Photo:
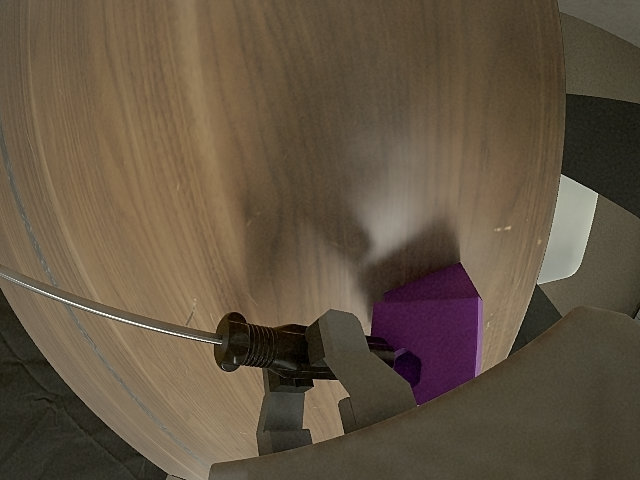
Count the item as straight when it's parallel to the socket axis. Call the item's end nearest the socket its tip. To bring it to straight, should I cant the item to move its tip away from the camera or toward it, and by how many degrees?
Tip away from the camera, 12°
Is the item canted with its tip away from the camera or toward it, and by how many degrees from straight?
Tip toward the camera, 12°
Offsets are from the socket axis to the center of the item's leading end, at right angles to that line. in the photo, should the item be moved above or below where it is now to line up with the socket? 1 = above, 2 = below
2
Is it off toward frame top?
Yes
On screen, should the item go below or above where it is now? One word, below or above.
below
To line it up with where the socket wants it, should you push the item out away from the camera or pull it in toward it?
Pull in
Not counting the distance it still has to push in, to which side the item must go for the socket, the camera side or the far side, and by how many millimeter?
To the camera side, 10 mm.
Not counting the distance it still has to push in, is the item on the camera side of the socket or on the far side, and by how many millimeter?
On the far side, 10 mm.
